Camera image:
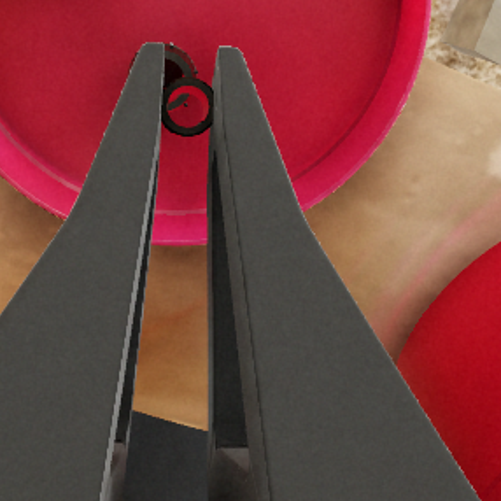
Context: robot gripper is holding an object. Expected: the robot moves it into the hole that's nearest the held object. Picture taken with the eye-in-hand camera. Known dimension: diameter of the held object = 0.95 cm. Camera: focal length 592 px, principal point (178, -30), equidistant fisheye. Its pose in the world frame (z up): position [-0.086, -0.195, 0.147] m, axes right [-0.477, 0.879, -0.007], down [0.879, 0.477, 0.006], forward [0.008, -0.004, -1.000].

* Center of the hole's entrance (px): (161, 81)
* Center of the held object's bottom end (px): (185, 110)
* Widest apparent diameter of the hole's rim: 47 px
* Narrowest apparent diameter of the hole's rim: 45 px
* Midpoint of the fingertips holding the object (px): (189, 64)
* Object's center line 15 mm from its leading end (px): (187, 106)
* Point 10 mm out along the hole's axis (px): (159, 90)
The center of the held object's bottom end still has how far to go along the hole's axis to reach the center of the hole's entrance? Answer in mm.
Unclear when looking along the axis: roughly 16 to 30 mm. A side view would settle it.
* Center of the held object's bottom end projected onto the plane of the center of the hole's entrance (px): (185, 87)
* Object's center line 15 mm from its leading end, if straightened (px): (185, 133)
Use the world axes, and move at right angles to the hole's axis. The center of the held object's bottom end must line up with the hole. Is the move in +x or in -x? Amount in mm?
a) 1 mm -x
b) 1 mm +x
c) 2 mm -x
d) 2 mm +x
b
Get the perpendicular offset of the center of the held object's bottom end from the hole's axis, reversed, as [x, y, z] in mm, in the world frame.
[1.1, -5.2, 0.0]
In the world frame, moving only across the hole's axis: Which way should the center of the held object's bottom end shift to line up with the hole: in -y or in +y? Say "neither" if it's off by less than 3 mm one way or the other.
-y
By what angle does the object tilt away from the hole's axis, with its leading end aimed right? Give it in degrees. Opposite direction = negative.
-1
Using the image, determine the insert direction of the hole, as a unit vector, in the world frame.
[0.00, 0.00, -1.00]
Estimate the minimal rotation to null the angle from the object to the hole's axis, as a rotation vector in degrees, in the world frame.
[-7, 15, 0]
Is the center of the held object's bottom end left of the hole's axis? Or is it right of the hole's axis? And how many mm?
Right, 5 mm
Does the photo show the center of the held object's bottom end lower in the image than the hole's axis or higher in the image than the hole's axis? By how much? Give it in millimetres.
Lower, 1 mm
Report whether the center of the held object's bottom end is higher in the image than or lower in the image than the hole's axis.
Lower
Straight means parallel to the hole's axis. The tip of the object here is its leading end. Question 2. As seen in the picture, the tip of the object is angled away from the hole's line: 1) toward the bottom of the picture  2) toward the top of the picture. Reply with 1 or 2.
1
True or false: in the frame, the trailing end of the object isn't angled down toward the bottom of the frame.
True
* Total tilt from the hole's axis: 17°
